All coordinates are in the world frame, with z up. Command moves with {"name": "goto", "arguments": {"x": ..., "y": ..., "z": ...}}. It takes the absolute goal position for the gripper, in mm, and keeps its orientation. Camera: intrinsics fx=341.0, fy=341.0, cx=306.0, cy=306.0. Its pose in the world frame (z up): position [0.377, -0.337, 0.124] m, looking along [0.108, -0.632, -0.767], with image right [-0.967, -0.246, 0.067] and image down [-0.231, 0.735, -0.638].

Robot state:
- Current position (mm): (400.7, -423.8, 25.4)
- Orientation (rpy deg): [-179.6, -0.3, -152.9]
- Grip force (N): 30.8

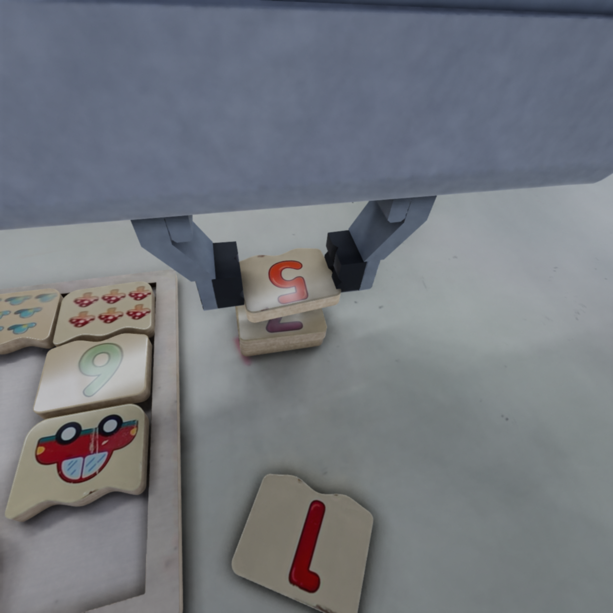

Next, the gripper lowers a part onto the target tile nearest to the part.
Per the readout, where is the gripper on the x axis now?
400.7 mm
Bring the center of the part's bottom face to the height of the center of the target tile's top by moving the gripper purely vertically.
{"name": "goto", "arguments": {"x": 400.7, "y": -423.8, "z": 12.0}}
